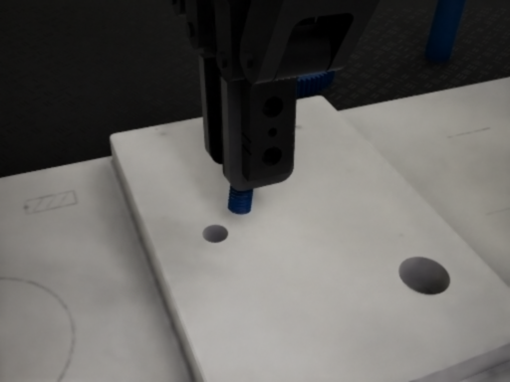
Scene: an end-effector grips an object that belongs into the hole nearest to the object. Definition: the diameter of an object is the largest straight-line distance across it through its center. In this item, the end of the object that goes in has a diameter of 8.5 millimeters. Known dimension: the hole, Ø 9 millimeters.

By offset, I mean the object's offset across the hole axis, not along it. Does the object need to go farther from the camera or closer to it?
Closer to the camera, by 3 mm.

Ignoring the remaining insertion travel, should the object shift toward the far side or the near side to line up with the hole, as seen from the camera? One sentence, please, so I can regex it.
It should shift toward the near side.

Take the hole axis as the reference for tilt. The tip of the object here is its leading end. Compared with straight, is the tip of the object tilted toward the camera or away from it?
The tip is tilted 11° toward the camera.

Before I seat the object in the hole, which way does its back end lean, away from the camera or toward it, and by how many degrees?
Away from the camera, by 11 degrees.

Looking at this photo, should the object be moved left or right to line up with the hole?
It should be moved left.

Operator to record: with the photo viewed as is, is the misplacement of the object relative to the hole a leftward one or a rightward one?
Rightward
